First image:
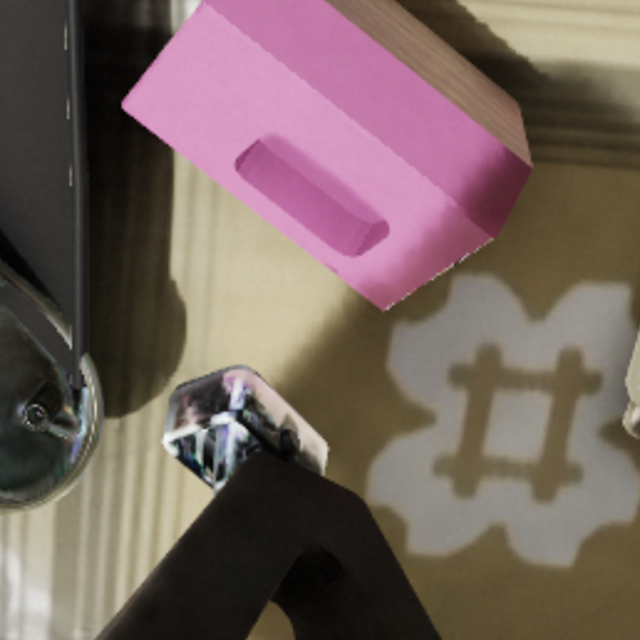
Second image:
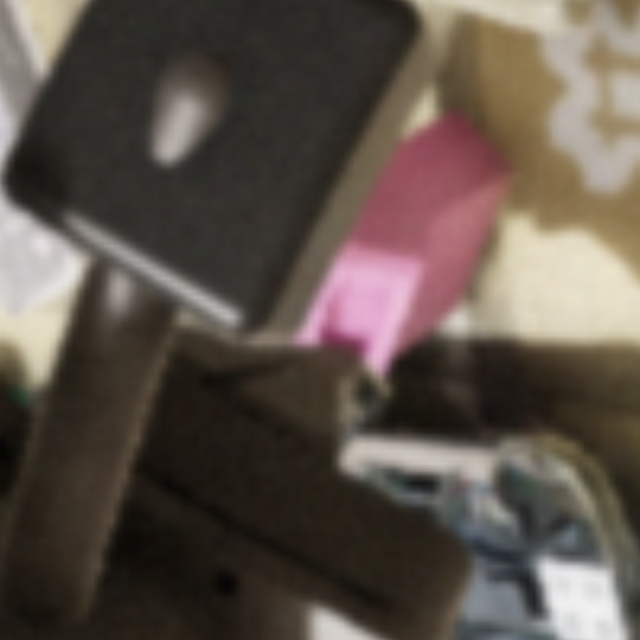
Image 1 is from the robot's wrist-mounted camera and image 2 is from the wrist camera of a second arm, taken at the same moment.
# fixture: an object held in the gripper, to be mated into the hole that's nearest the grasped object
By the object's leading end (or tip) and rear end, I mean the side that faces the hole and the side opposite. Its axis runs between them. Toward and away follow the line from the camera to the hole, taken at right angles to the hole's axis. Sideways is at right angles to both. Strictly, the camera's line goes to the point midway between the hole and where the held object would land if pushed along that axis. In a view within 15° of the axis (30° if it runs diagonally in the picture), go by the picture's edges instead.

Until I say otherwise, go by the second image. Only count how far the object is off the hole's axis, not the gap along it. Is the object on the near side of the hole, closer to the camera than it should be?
Yes
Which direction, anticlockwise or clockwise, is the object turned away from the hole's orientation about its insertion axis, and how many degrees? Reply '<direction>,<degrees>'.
clockwise,27
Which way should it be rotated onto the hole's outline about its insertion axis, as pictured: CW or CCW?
CCW
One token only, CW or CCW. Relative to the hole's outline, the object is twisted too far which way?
CW
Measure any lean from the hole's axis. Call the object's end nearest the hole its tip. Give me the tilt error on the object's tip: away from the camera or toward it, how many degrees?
Away from the camera, 24°
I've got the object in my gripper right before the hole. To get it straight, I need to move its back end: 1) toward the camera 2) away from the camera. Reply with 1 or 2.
2
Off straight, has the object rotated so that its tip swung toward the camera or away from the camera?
Away from the camera
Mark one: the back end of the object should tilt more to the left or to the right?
right
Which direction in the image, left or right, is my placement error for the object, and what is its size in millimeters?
Left, 1 mm
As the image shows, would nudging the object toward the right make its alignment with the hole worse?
No
